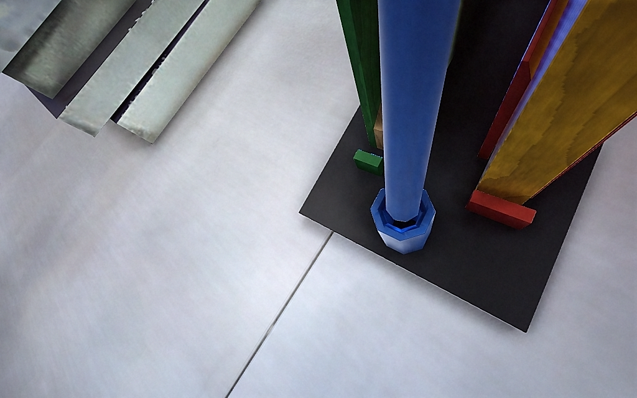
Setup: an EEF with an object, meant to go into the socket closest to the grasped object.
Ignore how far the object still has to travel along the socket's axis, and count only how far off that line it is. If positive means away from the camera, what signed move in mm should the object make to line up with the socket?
+0.8 mm
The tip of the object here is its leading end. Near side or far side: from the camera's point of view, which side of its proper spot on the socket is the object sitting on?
Near side
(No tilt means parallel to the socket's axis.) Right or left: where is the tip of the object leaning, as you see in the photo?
left
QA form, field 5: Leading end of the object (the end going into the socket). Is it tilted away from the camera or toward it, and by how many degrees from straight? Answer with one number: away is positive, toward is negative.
-10°
